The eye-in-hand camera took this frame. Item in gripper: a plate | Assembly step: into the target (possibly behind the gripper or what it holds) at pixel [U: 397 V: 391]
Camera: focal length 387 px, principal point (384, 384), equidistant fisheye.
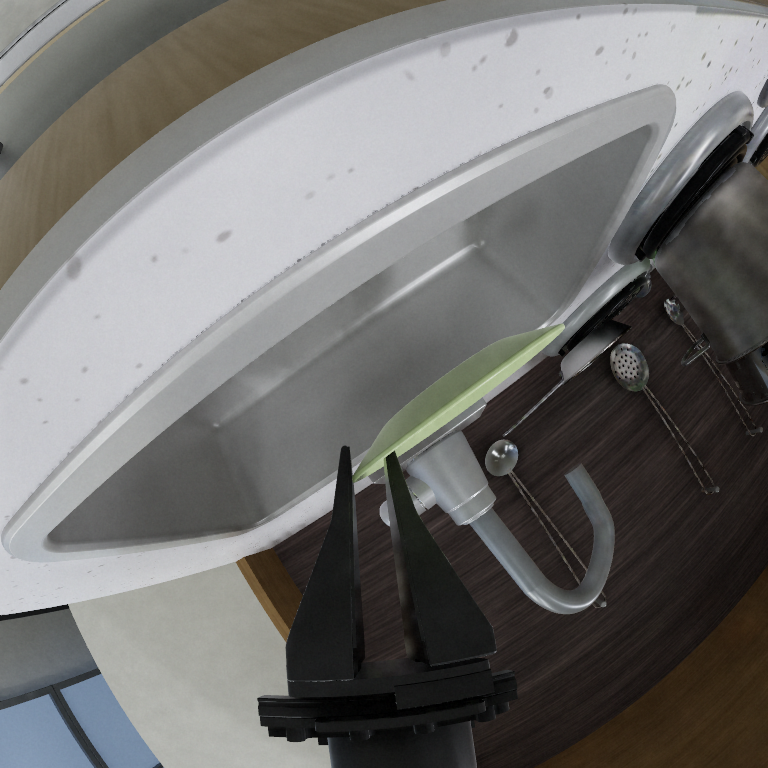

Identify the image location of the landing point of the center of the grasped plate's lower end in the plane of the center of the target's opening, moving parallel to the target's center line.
(434, 371)

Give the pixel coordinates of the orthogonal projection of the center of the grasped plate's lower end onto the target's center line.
(408, 407)

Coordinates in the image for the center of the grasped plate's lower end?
(445, 386)

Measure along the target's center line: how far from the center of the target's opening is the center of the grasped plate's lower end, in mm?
7 mm

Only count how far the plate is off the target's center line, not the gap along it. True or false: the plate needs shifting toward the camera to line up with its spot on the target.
True

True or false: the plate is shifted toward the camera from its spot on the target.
False

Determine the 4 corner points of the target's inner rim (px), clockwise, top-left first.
(29, 553), (669, 115), (558, 317), (258, 526)

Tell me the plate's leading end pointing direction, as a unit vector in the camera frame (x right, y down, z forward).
[-0.57, -0.80, 0.20]

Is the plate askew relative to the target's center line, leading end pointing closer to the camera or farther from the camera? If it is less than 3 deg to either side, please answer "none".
closer

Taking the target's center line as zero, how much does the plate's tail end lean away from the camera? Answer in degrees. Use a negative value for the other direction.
5
